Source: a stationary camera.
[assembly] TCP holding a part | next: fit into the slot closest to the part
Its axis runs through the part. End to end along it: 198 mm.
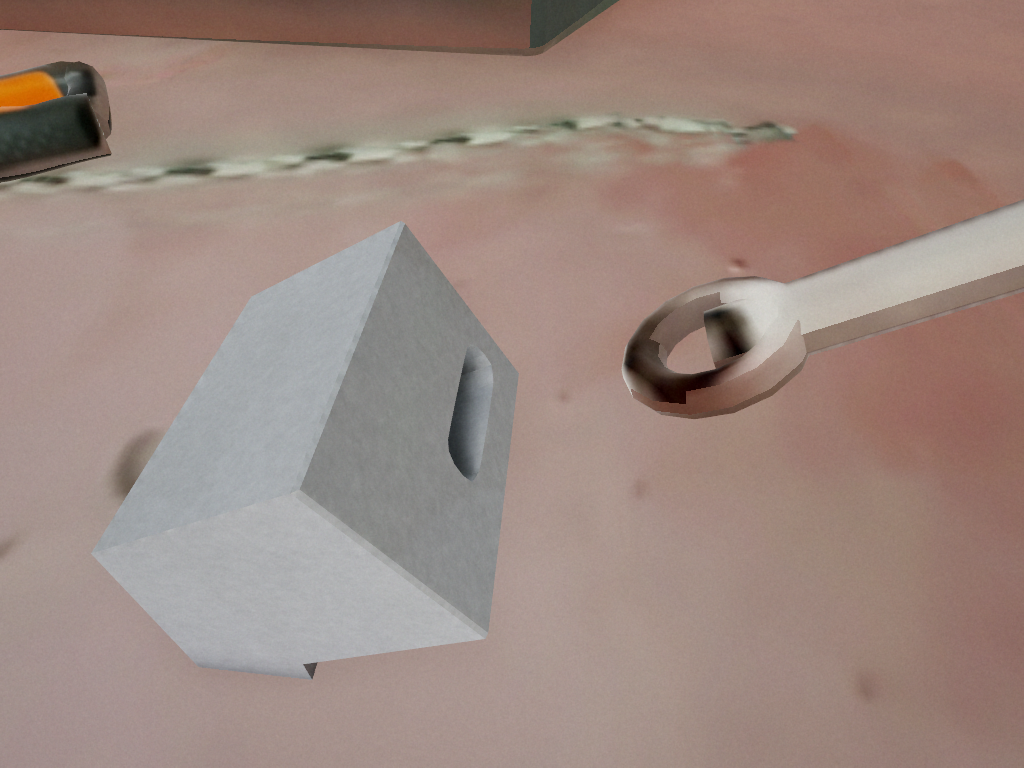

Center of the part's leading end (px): [621, 373]
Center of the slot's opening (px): [473, 407]
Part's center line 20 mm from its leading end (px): [745, 334]
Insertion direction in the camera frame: [-0.86, 0.29, 0.41]
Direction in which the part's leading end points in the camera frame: [-0.87, 0.29, 0.40]
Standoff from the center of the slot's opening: 27.7 mm
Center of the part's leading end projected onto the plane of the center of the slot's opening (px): [480, 418]
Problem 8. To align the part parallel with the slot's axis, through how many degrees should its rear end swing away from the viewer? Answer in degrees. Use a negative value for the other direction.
-1
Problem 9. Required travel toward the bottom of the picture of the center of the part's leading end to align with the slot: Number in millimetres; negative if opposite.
-2.3
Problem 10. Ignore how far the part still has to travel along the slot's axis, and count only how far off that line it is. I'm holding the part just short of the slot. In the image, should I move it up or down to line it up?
up
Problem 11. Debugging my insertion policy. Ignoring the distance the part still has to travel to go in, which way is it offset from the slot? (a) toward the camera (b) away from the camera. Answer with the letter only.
b
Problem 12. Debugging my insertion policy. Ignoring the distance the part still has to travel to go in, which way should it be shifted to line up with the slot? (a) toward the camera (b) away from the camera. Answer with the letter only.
a
